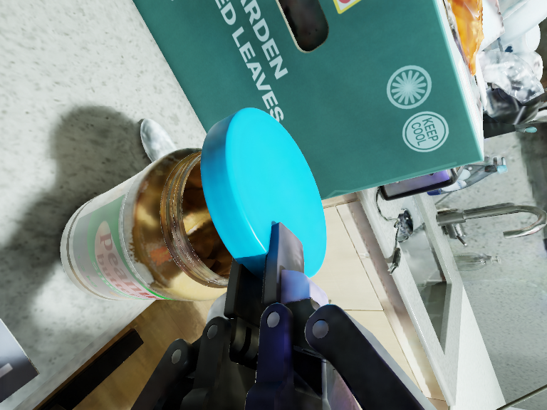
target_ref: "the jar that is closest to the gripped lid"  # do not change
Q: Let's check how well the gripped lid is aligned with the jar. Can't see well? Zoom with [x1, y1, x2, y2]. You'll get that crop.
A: [40, 40, 340, 340]
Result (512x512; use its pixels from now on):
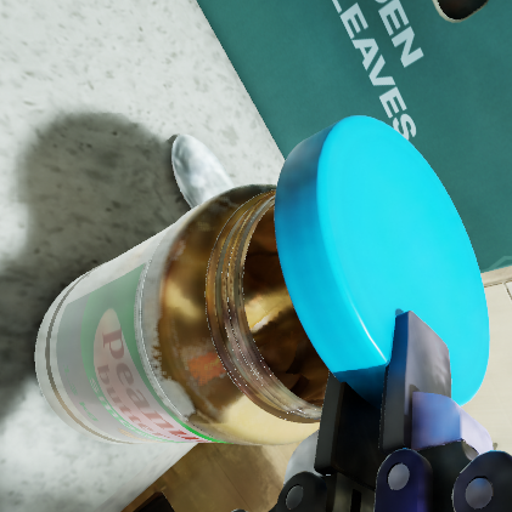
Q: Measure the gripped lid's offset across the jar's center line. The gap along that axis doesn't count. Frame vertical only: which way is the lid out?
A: Toward the top
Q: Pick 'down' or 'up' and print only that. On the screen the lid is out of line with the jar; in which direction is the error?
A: up
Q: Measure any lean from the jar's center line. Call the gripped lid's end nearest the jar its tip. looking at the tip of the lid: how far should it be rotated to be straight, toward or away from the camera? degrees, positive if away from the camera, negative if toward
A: +11.4°
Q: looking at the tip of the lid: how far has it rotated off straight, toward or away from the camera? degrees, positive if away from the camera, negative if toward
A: -11.4°
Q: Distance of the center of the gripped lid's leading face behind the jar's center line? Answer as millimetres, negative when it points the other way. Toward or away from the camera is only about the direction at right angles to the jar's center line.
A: -6.6
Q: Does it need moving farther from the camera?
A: Yes.
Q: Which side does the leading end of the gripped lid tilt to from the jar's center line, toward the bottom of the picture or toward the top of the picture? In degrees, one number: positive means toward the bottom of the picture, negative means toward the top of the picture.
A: 5.1
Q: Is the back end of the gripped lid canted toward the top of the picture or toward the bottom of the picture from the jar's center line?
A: up
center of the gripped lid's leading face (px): [380, 271]
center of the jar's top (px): [338, 293]
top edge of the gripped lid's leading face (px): [330, 135]
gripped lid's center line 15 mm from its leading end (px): [419, 255]
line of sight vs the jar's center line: 43.6°
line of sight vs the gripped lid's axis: 60.3°
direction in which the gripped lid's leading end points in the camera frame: [-0.82, 0.32, 0.47]
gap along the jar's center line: 28.9 mm
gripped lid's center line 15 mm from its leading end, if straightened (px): [416, 261]
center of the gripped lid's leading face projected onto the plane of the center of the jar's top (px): [322, 288]
